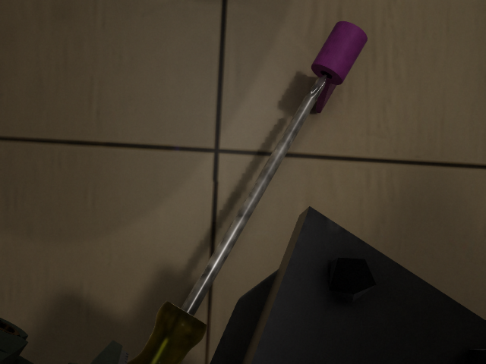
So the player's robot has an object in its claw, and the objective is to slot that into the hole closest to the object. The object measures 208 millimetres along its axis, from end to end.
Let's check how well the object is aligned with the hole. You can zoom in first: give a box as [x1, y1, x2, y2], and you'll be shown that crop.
[270, 40, 370, 140]
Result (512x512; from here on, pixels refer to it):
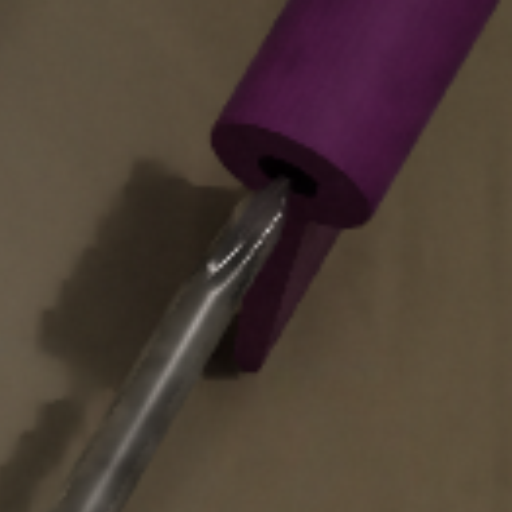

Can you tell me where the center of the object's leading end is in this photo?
(284, 180)

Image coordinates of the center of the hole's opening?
(289, 176)

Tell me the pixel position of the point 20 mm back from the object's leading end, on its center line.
(189, 342)

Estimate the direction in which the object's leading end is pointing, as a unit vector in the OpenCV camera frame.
[0.49, -0.81, 0.31]

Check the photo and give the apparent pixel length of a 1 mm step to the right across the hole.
10.7

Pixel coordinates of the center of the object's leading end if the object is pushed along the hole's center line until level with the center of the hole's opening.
(290, 170)

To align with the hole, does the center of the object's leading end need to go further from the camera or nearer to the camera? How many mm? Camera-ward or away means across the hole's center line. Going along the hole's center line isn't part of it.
Further, 1.6 mm

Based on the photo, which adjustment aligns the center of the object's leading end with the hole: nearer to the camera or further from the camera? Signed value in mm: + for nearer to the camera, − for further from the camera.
-1.6

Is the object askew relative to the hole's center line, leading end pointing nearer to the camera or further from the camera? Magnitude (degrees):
Further, 15°

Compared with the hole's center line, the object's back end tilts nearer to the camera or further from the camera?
Nearer

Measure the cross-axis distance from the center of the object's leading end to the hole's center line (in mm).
1.6 mm
